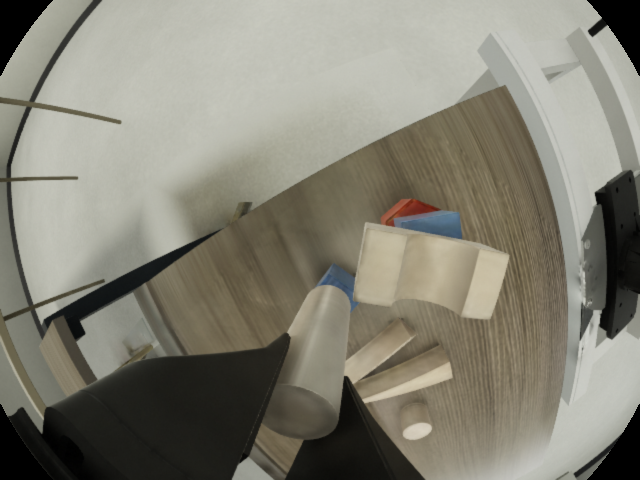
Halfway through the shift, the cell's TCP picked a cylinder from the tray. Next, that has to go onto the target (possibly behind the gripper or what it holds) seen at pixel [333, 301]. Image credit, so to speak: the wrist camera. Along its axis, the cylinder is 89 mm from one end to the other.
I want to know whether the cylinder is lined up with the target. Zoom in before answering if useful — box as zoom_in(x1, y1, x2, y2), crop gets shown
zoom_in(220, 220, 470, 470)
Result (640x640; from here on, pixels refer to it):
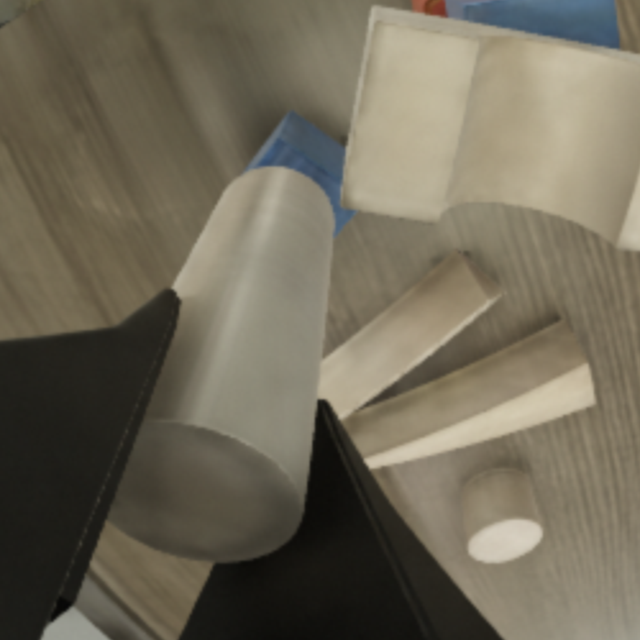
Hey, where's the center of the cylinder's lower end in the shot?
(275, 221)
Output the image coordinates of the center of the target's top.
(291, 208)
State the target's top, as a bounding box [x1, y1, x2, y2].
[217, 135, 368, 275]
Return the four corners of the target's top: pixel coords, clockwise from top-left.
(278, 135), (368, 200), (303, 275), (217, 215)
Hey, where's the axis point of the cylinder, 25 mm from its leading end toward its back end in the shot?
(260, 270)
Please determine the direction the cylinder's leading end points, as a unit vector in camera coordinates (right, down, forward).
[0.15, -0.16, 0.98]
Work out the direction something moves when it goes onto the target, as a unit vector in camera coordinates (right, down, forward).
[0.16, -0.15, 0.97]
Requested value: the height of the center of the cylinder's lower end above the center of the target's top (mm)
13.9
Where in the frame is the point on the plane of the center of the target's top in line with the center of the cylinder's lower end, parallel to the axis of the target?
(282, 200)
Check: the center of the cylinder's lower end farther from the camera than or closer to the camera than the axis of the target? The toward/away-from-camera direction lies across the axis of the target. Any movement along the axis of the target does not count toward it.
closer
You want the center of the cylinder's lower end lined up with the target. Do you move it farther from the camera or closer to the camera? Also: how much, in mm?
1.5 mm farther
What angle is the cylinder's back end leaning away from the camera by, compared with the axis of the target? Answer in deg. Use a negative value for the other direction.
0
